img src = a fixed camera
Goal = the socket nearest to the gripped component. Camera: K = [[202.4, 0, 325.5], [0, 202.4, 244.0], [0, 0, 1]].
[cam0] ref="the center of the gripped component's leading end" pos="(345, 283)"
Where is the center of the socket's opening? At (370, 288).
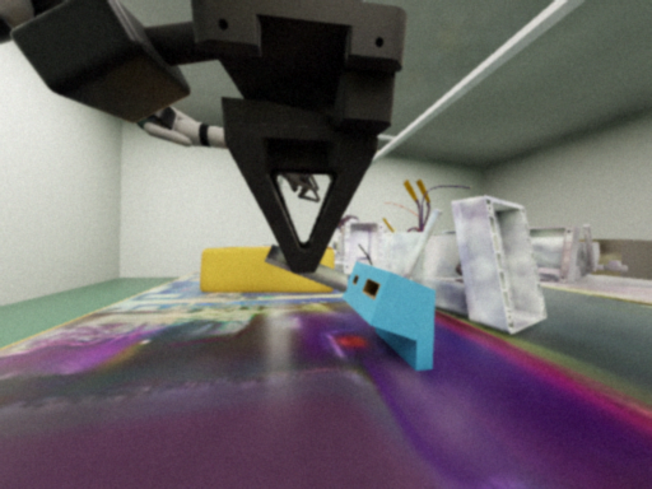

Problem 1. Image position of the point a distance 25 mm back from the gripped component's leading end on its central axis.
(312, 270)
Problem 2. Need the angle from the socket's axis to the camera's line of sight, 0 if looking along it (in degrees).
62
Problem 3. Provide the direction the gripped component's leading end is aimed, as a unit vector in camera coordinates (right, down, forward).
[0.90, 0.39, 0.20]
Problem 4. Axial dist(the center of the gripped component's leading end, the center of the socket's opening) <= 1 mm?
No
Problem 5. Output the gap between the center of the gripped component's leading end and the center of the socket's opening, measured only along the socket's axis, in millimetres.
17.7
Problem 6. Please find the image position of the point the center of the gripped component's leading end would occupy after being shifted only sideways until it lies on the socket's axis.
(348, 279)
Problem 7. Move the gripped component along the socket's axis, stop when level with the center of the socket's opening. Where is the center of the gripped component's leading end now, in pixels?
(368, 292)
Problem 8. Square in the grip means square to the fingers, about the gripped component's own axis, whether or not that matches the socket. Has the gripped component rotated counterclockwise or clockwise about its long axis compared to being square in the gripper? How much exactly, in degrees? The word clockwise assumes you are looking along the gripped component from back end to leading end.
Can't tell exactly from this view: probably between 53 degrees clockwise and 22 degrees clockwise. I'd look again from closer, or from another side.
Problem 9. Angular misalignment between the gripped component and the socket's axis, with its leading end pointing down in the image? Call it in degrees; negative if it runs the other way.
+1
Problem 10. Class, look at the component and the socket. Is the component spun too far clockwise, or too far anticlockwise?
clockwise
